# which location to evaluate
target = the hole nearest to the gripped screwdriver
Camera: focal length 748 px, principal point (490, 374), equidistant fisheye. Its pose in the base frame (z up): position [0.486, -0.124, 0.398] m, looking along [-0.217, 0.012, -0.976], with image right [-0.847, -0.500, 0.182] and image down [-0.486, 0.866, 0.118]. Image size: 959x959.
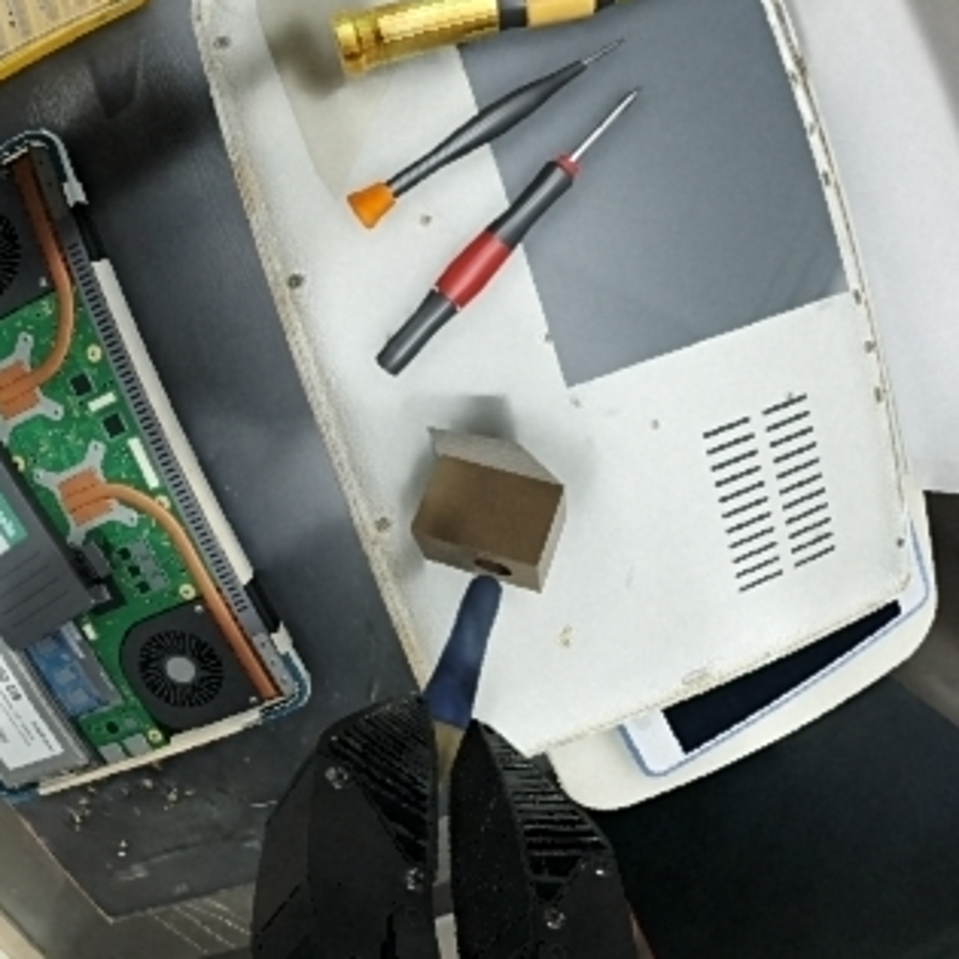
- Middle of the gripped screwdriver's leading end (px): (488, 577)
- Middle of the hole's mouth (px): (492, 567)
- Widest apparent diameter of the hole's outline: 41 px
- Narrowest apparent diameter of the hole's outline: 11 px
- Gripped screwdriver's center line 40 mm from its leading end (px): (444, 710)
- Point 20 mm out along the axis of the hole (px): (469, 629)
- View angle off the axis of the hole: 73.4°
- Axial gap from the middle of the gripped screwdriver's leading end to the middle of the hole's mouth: 0.57 cm
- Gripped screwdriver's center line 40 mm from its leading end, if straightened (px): (439, 710)
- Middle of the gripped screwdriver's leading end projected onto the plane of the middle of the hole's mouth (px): (495, 559)
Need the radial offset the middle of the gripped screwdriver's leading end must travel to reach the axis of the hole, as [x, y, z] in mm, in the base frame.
[-2.8, 4.0, -6.4]
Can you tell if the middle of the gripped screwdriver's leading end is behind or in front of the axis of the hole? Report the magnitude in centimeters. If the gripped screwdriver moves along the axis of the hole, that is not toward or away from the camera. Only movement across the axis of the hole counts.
Hard to tell from this view: somewhere between 1.10 cm in front and 0.30 cm behind. I'd look again from closer, or from another side.
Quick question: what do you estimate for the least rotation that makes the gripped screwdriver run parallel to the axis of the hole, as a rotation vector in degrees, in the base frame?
[-6, 0, 0]
